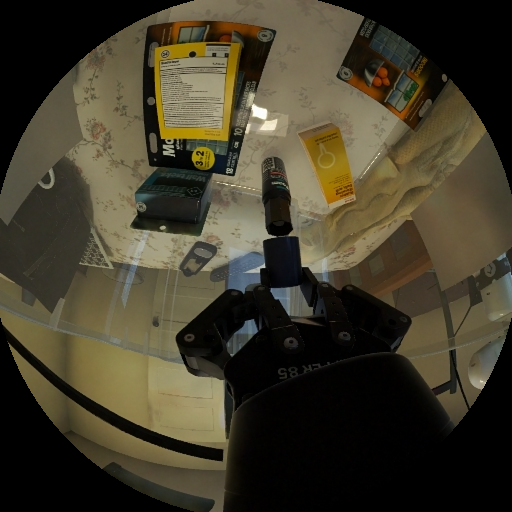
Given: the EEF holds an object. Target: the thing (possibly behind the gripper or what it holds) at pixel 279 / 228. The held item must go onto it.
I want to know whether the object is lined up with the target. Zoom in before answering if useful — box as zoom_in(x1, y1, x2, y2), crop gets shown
zoom_in(230, 190, 340, 300)
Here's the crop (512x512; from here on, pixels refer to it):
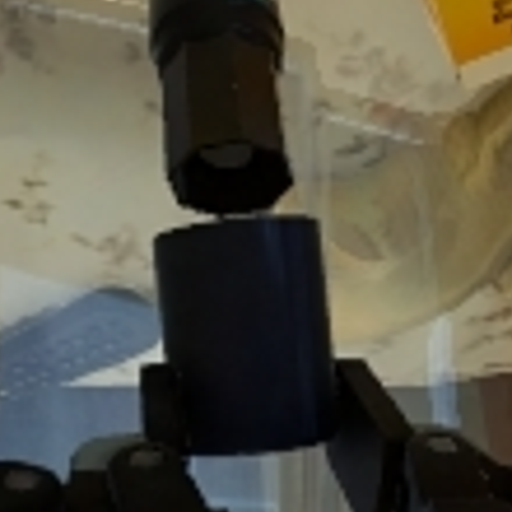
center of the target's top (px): (230, 180)
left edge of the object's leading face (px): (151, 240)
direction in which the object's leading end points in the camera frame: [-0.10, -0.99, 0.07]
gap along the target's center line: 18 mm
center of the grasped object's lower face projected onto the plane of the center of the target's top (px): (229, 164)

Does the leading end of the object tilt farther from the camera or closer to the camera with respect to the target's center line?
closer

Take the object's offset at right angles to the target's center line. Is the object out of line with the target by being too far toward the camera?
Yes

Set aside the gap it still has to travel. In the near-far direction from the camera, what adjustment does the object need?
Move it farther from the camera.
